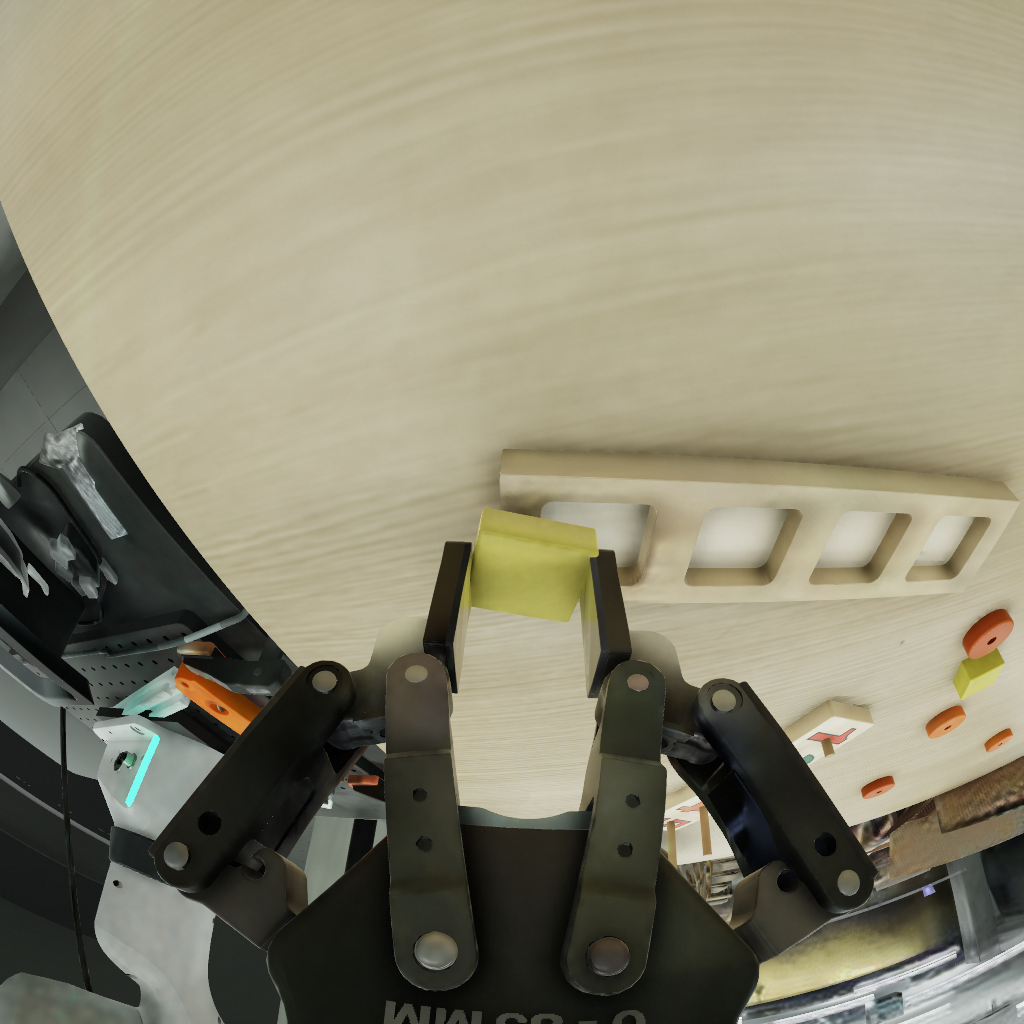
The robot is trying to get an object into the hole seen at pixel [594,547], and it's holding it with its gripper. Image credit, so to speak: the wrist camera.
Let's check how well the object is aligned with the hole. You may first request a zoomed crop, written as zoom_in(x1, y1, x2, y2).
zoom_in(250, 320, 660, 730)
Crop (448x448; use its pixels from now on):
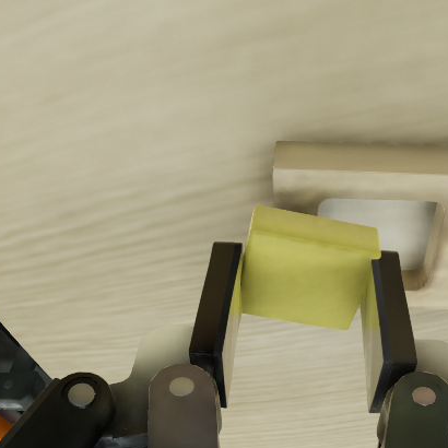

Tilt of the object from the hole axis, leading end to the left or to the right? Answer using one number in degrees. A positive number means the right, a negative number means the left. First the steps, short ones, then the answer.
Leading end at [304, 256]
10 mm back along its center line: [303, 284]
If it were straight, that would be at [303, 284]
The difference has a component of 0.1 px to the left
At about 3.98 px/mm, that's 0.1 / 3.98 = 0.0 mm
Its back end leans asin(0.0 / 10) = 0° that way
So: 0

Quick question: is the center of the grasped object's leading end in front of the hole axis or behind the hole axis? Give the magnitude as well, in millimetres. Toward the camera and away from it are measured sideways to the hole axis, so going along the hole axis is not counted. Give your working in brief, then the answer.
Leading end at [304, 256], hole at [376, 248]
Gap along the axis ≈ 11.7 mm
Pushed straight in, it lands at [305, 227]
Its miss has a component of 24.9 px toward the viewer
Scale that way ≈ 2.6 px/mm
Offset = 24.9 / 2.6 = 9.6 mm
So: In front, 9.6 mm

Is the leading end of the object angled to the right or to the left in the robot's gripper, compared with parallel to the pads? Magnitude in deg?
0°

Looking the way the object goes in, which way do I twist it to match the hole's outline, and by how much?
Counterclockwise, 12°

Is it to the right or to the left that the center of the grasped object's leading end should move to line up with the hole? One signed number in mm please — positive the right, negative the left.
20.0

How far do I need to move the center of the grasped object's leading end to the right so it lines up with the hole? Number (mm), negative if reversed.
20.0

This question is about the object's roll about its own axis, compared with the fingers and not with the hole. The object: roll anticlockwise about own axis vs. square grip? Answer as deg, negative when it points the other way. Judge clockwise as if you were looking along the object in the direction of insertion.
-10

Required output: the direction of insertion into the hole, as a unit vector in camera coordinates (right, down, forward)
[0.04, -0.64, 0.77]

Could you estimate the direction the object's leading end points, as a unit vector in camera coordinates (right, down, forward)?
[0.05, -0.62, 0.78]
